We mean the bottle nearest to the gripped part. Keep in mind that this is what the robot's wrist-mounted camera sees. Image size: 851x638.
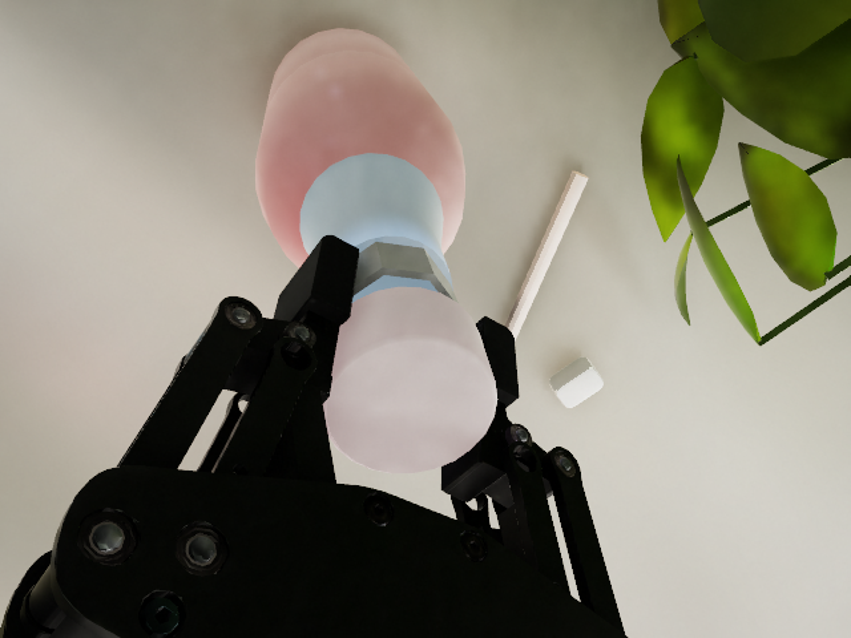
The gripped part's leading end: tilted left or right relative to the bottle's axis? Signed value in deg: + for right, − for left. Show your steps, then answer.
Leading end at (402, 357)
10 mm back along its center line: (407, 389)
If it were straight, that would be at (409, 385)
The difference has a component of 2.3 px left
At about 5.75 px/mm, that's 2.3 / 5.75 = 0.4 mm
Its rear end leans asin(0.4 / 10) = 2° that way, so its leading end points right
Answer: 2

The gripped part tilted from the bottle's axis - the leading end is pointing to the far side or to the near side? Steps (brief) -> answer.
If it were straight, the gripped part would be seen about 31° from end-on
It's seen about 35° from end-on
Its rear end leans 35 - 31 = 4° to the far side, so its leading end points to the near side
Answer: Near side

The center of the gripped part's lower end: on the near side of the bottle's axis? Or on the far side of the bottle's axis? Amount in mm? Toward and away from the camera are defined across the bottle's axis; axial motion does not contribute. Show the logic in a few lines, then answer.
Leading end at (402, 357), bottle at (396, 327)
Gap along the axis ≈ 2.1 mm
Pushed straight on, it lands at (400, 351)
Its miss has a component of 24.5 px to the far side
Scale that way ≈ 4.68 px/mm
Offset = 24.5 / 4.68 = 5.2 mm
Answer: Far side, 5.2 mm
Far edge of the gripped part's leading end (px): (417, 418)
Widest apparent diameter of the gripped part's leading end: 162 px
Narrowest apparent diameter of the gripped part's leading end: 132 px
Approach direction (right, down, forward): [-0.15, -0.45, 0.88]
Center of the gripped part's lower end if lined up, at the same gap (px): (398, 332)
